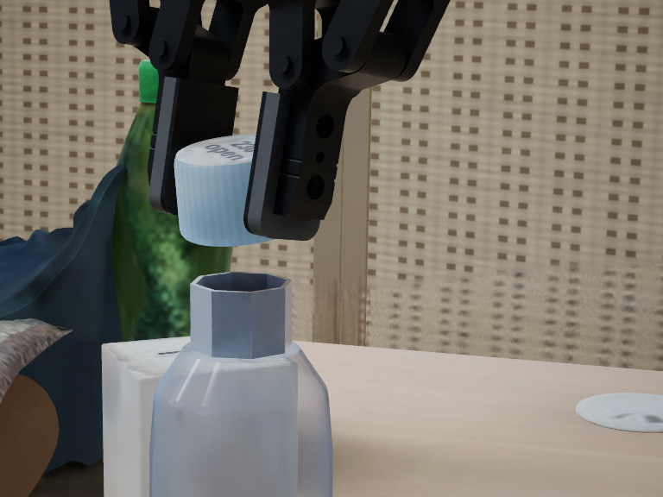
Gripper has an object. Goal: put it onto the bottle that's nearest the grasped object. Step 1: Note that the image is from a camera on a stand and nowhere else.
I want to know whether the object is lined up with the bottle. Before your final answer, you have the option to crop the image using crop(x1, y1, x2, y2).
crop(100, 110, 340, 350)
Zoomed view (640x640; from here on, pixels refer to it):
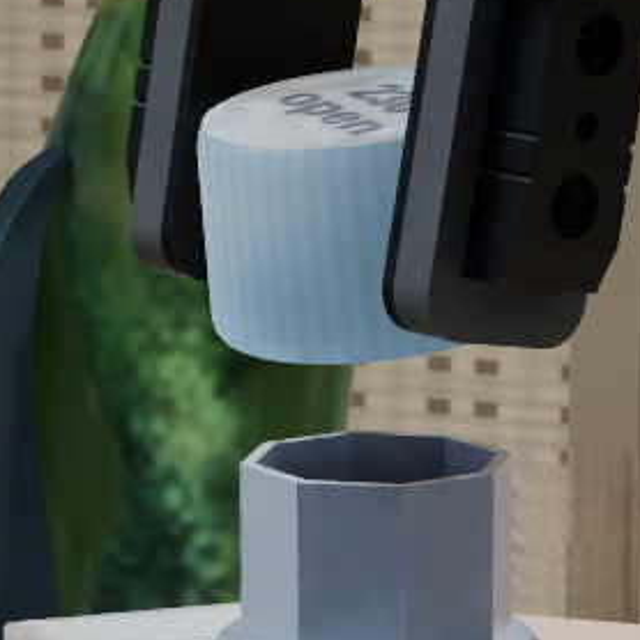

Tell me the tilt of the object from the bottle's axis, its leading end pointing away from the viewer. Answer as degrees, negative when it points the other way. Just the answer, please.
7
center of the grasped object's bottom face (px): x=378, y=313
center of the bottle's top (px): x=376, y=458
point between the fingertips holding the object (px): x=357, y=244
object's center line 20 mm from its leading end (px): x=357, y=127
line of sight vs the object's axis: 73°
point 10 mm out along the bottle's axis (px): x=376, y=363

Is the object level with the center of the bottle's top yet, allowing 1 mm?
no
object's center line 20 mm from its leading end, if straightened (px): x=378, y=121
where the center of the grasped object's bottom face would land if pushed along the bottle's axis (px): x=378, y=458
